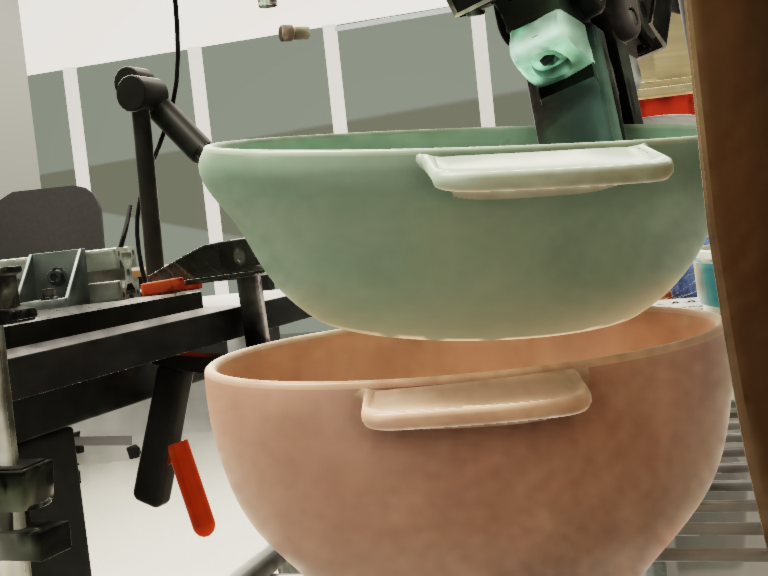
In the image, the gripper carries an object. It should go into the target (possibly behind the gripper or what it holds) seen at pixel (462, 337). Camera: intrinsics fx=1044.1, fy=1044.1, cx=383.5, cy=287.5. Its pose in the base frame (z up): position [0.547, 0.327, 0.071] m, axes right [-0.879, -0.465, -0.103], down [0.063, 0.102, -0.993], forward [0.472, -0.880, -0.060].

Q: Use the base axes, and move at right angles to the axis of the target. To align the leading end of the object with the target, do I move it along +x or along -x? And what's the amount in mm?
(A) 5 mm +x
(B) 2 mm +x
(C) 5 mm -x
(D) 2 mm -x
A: A

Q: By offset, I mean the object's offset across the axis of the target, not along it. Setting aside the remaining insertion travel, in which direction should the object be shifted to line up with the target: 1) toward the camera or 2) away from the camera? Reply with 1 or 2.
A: 2

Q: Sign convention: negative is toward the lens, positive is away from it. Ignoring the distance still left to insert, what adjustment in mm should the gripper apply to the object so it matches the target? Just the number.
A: 4

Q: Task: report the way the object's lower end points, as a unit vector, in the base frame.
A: [0.12, -0.07, -0.99]

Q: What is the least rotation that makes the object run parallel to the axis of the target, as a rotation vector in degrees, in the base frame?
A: [4, 7, 0]

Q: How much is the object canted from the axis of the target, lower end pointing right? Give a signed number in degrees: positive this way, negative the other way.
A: -4

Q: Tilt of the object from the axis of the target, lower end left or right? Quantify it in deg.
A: 4° left

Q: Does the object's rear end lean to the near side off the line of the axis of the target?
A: Yes

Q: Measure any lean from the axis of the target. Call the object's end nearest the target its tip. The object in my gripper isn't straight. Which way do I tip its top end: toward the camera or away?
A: Away from the camera.
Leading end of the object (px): (475, 303)
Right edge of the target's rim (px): (712, 314)
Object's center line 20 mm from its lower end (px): (473, 216)
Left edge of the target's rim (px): (220, 360)
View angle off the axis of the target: 83°
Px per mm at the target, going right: 4.3
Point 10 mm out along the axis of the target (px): (458, 295)
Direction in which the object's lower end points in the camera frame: [0.03, 0.98, 0.18]
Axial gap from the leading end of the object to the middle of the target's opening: 8 mm
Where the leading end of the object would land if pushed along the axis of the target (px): (478, 338)
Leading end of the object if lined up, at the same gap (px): (458, 303)
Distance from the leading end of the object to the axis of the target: 6 mm
